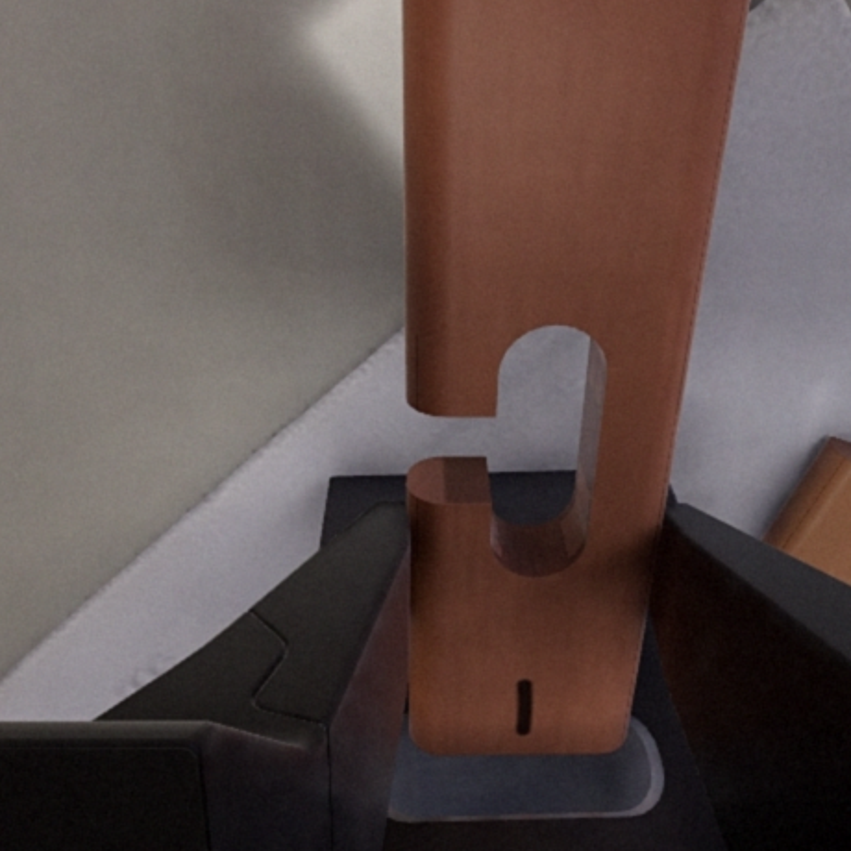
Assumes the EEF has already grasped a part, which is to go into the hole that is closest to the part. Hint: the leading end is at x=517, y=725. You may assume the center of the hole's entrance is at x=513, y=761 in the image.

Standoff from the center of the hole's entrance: 1.0 mm

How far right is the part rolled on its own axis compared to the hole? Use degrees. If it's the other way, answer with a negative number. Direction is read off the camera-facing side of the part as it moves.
0
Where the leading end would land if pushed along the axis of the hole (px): x=517, y=730
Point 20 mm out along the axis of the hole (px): x=517, y=647
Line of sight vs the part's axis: 42 degrees

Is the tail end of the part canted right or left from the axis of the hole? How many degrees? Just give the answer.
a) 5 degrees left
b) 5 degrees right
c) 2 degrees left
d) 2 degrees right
d

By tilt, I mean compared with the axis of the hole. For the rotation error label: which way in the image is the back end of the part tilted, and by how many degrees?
Right, 2°
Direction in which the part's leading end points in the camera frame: [-0.01, 0.86, 0.51]

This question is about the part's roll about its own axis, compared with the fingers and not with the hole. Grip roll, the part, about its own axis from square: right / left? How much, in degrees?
0 degrees

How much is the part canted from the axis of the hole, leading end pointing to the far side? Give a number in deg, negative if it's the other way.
-1

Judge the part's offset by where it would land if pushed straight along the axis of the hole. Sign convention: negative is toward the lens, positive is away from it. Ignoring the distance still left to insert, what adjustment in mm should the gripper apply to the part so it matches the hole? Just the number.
-5.1

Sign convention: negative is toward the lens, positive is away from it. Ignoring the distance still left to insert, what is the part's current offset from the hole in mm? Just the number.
5.1
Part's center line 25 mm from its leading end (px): x=529, y=578
